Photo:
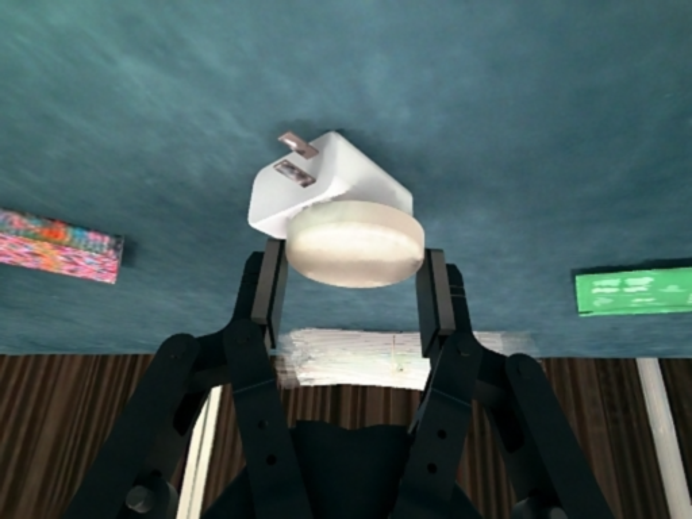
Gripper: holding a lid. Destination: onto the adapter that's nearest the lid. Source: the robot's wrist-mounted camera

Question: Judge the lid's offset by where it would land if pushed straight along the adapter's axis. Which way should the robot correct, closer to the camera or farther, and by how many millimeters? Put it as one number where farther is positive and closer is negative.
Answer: +6.1 mm
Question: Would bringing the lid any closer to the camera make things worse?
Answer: Yes
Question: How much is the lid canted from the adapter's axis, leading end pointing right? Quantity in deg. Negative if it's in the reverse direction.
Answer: +0.1
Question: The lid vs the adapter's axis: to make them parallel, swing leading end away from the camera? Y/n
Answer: no
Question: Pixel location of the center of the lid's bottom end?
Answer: (355, 237)
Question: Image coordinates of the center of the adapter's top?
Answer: (330, 237)
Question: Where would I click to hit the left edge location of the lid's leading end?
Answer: (287, 232)
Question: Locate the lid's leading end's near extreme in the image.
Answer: (359, 199)
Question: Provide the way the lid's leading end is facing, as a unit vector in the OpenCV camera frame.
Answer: [0.05, -0.90, 0.42]
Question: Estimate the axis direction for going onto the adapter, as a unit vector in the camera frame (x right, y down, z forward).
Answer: [0.05, -0.92, 0.39]
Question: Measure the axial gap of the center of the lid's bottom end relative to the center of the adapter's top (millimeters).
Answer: 2.1 mm
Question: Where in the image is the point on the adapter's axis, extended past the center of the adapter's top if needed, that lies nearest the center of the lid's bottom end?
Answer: (330, 241)
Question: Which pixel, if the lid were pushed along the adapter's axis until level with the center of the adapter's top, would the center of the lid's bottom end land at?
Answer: (355, 232)
